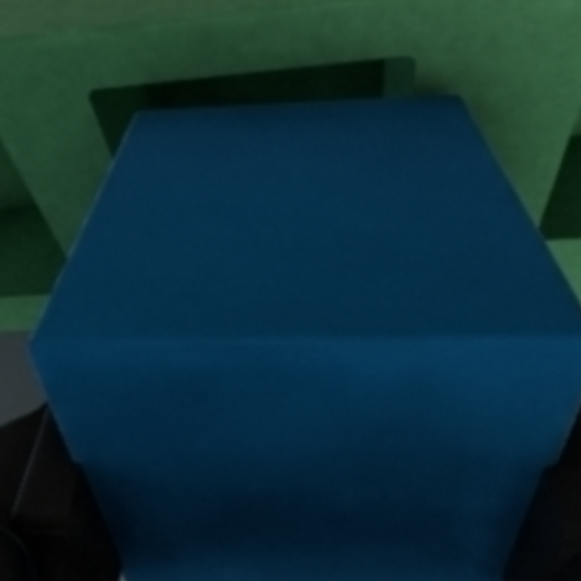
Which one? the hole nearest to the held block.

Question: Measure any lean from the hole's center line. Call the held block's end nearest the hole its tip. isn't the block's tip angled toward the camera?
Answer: no
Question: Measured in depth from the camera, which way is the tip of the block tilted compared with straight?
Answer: Away from the camera
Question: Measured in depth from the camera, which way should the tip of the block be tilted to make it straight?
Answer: Toward the camera
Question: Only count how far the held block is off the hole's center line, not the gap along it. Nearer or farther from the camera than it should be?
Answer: farther
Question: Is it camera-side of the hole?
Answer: No.
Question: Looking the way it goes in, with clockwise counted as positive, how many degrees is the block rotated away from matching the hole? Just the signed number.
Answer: +3
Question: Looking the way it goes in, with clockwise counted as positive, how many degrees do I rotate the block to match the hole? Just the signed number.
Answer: -3
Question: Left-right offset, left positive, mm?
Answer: -5.8 mm
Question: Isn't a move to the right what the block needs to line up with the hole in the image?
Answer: No
